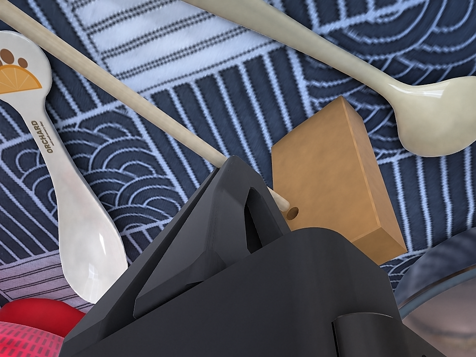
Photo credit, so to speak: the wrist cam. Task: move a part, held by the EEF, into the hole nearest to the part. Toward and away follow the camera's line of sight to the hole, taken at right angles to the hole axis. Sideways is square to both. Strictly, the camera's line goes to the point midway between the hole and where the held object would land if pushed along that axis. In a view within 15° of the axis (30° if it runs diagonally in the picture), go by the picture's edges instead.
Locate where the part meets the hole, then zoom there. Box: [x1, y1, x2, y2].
[250, 170, 350, 270]
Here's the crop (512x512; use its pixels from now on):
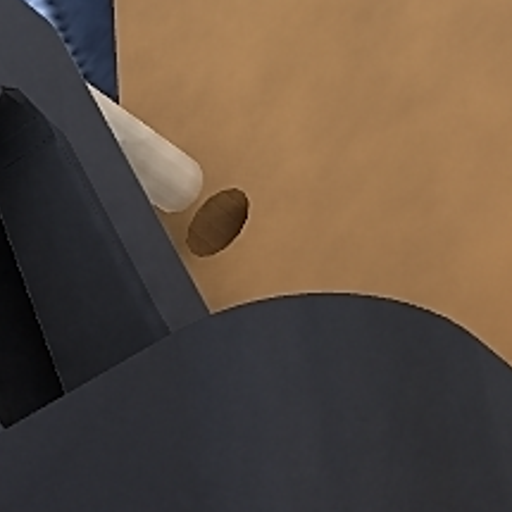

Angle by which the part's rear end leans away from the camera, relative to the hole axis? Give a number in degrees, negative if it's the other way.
-5

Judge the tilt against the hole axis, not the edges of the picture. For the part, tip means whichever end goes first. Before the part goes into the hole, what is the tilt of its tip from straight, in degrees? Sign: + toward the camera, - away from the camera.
-5°

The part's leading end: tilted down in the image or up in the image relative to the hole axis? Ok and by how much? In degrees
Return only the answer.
Up, 3 degrees

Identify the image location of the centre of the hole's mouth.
(217, 222)

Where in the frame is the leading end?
(184, 190)

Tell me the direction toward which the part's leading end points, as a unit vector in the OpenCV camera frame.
[0.69, 0.48, 0.54]

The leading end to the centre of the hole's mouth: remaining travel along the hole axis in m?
0.0040 m

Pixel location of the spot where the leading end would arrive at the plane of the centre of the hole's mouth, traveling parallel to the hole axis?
(219, 218)
